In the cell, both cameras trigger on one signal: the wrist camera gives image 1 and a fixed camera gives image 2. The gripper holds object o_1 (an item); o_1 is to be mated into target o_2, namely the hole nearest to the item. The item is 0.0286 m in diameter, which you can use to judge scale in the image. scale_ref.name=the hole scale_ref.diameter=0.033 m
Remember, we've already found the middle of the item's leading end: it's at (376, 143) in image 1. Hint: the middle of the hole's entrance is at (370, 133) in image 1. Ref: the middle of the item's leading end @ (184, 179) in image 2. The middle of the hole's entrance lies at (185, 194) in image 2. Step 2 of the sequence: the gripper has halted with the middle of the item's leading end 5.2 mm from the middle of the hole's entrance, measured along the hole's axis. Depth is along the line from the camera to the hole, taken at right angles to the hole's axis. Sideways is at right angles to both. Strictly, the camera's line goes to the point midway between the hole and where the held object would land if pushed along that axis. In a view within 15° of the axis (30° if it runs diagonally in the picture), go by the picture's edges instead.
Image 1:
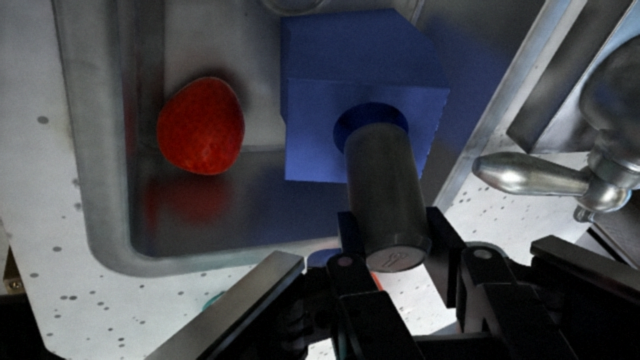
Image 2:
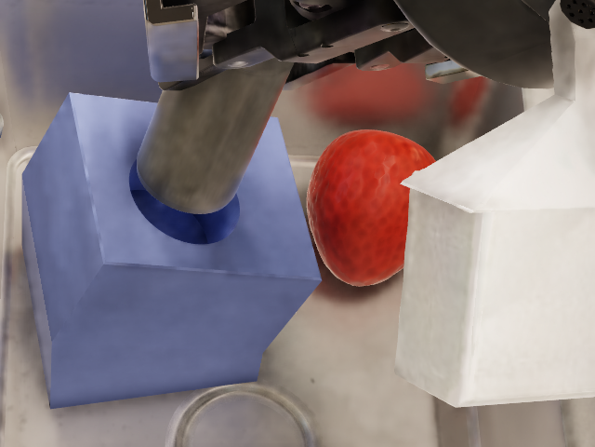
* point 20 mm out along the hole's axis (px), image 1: (374, 164)
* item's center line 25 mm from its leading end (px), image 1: (384, 192)
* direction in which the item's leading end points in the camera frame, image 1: [-0.05, -0.82, 0.57]
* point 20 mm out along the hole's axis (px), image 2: (214, 150)
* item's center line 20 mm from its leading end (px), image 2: (207, 125)
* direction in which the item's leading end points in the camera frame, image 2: [-0.34, 0.70, 0.62]
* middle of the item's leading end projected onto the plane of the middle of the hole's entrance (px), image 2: (176, 190)
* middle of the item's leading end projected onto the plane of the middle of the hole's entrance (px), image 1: (375, 135)
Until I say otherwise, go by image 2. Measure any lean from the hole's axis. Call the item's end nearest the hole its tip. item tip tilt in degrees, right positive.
9
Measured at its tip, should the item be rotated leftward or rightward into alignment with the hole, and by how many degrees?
Leftward, 9°
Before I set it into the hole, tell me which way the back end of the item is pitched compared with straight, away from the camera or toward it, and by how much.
Away from the camera by 6°
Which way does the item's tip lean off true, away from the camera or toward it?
Toward
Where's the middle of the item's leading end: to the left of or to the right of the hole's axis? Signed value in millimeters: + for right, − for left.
-2
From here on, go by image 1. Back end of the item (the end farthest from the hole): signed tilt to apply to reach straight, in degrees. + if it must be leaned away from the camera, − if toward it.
-11°
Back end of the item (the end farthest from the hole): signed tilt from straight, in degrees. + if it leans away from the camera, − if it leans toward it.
11°
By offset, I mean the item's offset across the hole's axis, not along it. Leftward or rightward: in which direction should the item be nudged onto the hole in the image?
Leftward
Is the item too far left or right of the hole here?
right
